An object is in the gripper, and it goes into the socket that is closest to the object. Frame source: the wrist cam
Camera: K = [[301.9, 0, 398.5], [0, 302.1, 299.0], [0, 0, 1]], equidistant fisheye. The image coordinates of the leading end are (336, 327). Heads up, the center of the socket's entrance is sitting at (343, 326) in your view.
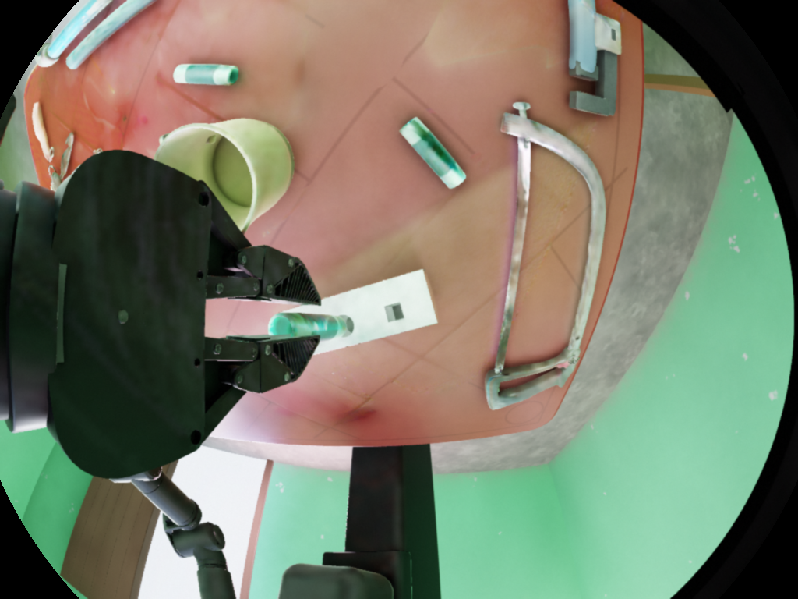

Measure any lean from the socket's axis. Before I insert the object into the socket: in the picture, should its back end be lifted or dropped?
Dropped
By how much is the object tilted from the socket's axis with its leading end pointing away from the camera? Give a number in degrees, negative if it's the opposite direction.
0.8
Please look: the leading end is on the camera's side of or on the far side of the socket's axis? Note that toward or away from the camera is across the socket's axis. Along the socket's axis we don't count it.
camera's side
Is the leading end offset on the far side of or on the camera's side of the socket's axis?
camera's side
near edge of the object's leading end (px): (346, 325)
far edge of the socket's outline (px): (332, 327)
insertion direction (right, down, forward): [0.16, 0.02, 0.99]
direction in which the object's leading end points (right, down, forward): [0.16, 0.07, 0.99]
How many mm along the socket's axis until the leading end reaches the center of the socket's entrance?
Can't tell exactly from this far: roughly 18 to 49 mm. A closer look would help.
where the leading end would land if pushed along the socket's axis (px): (346, 325)
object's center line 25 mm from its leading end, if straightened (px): (324, 329)
